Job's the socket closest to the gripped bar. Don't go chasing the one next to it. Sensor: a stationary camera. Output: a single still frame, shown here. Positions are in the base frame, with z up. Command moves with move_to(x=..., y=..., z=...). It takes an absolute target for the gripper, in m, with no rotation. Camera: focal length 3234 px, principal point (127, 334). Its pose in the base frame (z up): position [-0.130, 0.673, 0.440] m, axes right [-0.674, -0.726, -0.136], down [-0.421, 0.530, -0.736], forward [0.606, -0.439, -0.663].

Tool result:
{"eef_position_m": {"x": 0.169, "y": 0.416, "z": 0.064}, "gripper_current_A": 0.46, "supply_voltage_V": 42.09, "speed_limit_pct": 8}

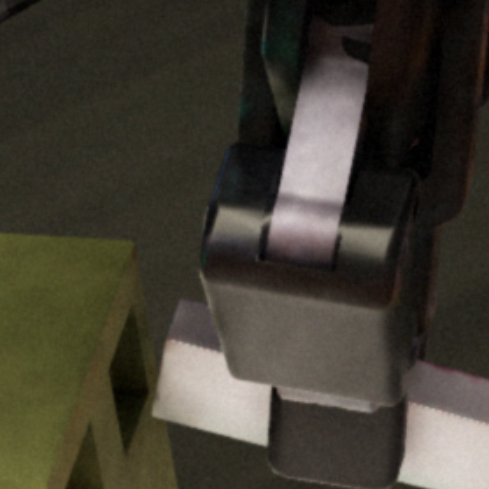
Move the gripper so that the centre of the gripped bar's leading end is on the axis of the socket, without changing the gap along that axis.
move_to(x=0.166, y=0.420, z=0.062)
